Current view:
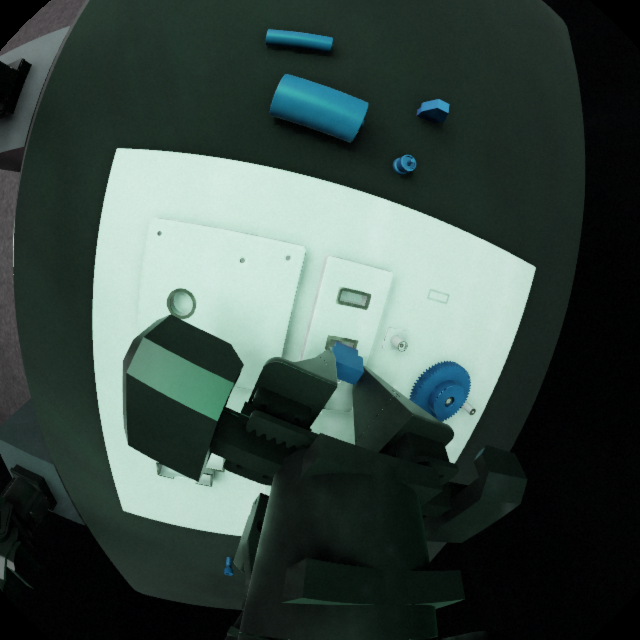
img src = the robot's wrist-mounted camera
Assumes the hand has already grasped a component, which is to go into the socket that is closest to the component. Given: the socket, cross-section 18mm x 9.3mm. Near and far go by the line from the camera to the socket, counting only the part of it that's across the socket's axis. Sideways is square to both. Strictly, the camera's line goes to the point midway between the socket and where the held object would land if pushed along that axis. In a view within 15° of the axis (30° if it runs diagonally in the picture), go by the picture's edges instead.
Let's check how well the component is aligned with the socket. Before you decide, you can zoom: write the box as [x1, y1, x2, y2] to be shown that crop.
[300, 300, 400, 400]
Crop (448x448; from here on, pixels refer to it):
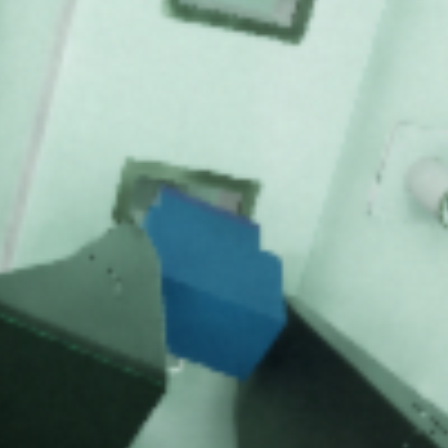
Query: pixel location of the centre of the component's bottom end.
(201, 223)
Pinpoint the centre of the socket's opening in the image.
(182, 212)
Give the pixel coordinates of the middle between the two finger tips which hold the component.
(206, 282)
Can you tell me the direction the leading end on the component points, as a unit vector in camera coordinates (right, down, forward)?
[0.09, -0.44, 0.89]
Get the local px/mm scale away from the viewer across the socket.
5.5
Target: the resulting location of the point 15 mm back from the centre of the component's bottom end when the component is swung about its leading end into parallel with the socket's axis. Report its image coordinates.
(225, 263)
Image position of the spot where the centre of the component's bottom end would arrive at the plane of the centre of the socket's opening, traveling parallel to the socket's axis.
(183, 195)
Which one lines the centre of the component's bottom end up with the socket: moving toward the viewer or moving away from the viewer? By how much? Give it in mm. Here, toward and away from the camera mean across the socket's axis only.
2.5 mm away
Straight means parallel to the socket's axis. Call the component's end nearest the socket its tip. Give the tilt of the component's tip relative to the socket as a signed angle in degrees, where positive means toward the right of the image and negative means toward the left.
+17°
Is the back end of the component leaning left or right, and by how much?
Left, 17°
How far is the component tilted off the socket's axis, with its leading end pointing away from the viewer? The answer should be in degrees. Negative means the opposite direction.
-1
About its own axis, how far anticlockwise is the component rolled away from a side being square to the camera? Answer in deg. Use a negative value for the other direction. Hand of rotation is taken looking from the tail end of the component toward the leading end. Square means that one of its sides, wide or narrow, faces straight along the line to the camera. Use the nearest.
-24
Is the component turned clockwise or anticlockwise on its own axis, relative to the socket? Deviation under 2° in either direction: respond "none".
clockwise
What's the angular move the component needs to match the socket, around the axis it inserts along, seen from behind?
6 degrees counterclockwise
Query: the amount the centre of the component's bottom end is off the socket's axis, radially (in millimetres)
3.0
